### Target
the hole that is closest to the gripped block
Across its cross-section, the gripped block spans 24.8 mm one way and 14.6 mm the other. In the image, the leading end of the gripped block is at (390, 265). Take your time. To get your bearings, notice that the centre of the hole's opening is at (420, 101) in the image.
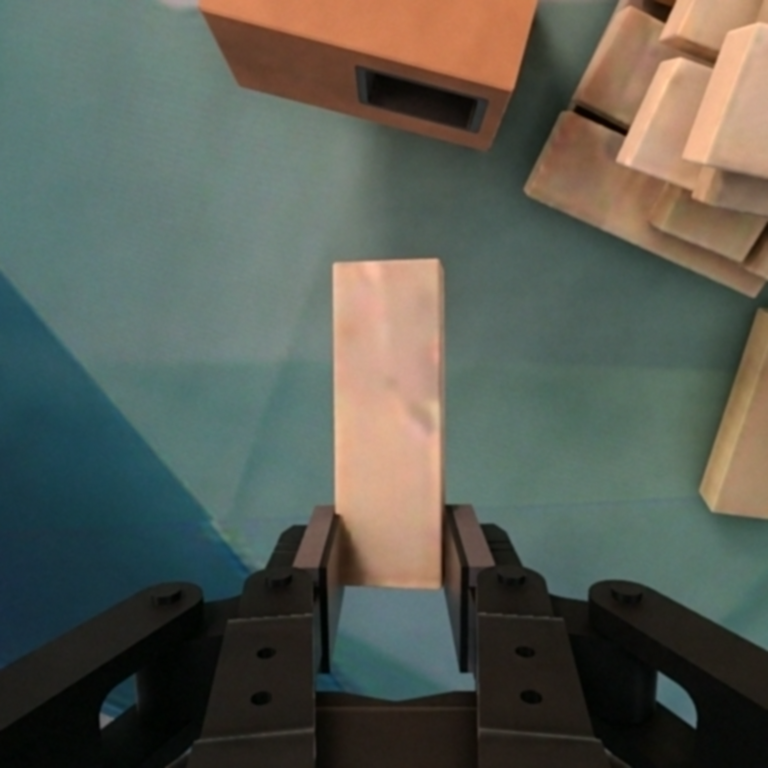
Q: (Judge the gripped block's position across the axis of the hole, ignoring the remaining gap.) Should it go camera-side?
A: Yes.
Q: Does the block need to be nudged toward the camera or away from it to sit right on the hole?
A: Toward it
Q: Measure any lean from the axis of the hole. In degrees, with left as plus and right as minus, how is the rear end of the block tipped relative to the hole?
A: -16°
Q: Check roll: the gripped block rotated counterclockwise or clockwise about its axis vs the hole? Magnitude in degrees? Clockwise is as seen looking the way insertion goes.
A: Counterclockwise, 8°
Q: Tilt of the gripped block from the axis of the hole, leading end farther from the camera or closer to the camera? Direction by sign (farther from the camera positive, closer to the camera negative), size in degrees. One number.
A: -1
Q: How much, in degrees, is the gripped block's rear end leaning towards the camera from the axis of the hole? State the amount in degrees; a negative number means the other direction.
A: -1
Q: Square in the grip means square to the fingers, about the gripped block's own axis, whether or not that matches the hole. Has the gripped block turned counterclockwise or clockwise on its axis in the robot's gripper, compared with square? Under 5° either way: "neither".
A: Counterclockwise
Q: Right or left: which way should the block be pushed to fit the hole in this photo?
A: It should be pushed to the left.
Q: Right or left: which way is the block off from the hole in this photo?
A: It's off to the right.
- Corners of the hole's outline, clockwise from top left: (364, 70), (478, 99), (469, 129), (367, 102)
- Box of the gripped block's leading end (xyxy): [332, 257, 444, 271]
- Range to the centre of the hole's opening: 16.2 cm
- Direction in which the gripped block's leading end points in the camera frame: [-0.01, -1.00, -0.02]
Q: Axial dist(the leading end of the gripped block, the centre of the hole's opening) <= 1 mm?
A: No
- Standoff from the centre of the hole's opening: 38 mm
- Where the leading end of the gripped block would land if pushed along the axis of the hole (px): (431, 111)
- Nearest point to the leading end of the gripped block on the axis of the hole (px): (377, 259)
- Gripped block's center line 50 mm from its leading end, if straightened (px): (335, 468)
